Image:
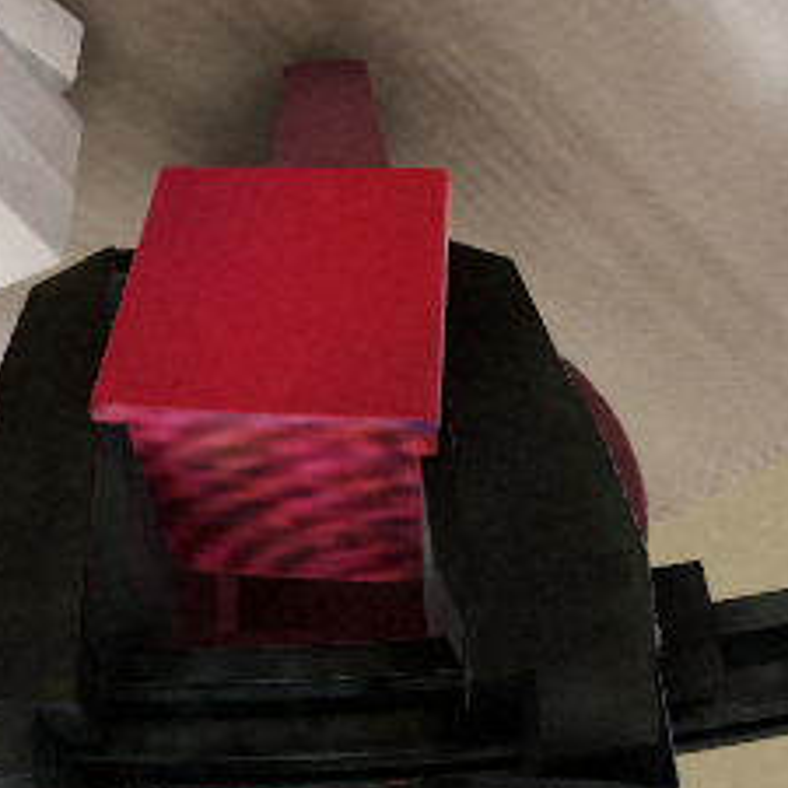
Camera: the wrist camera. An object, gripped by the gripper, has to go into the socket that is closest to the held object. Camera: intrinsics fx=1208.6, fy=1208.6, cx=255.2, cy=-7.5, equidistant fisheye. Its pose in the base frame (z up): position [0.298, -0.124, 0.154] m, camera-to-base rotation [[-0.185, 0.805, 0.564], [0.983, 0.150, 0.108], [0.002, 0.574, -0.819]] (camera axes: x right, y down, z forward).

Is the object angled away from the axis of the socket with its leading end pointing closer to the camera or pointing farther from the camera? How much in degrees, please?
1 degree closer
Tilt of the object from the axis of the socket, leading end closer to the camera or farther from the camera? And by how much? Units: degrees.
1 degree closer
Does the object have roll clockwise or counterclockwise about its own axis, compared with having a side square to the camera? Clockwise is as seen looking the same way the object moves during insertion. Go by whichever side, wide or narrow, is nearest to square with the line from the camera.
clockwise
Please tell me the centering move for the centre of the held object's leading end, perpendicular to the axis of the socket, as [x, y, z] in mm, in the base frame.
[-1.0, 3.3, -0.8]
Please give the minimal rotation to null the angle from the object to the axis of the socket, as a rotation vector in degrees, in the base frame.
[0, 1, 0]
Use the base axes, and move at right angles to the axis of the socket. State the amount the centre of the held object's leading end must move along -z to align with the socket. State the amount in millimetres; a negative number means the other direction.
+1
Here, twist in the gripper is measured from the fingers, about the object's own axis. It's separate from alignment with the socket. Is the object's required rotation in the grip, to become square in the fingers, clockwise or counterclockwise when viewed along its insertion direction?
Counterclockwise
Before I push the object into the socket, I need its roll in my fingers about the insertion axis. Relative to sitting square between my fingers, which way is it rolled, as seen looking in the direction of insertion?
Clockwise
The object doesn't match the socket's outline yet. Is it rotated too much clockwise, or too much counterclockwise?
It's rotated too much clockwise.
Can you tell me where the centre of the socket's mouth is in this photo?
(348, 509)
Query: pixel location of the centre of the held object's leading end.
(309, 458)
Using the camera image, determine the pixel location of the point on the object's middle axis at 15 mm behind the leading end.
(296, 371)
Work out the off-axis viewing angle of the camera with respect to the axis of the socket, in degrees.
30
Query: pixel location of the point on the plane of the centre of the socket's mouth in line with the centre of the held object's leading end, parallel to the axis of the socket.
(317, 517)
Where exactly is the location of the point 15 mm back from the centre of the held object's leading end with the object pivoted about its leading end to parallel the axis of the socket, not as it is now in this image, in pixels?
(297, 374)
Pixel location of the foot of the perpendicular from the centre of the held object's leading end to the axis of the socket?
(341, 449)
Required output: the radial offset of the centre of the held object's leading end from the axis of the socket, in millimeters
4
